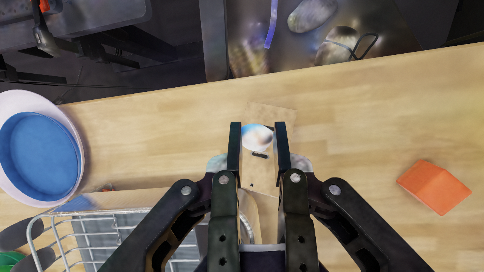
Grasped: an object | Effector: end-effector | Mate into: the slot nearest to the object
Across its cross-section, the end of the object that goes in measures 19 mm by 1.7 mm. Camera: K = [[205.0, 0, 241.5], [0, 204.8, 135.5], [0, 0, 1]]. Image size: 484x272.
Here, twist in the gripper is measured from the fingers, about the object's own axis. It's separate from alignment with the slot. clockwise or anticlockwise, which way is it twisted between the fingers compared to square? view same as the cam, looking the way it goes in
clockwise
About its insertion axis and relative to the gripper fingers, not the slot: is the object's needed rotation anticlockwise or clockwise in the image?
anticlockwise
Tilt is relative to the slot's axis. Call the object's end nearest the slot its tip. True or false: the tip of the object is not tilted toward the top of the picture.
False
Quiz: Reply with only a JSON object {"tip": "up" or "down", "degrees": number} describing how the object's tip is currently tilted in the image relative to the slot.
{"tip": "up", "degrees": 8}
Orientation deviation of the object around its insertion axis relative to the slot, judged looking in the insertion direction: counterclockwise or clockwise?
counterclockwise
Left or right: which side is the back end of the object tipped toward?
Right
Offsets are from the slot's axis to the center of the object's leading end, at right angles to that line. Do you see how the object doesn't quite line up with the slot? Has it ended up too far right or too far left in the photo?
It's ended up too far right.
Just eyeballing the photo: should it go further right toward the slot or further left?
It should go further left.
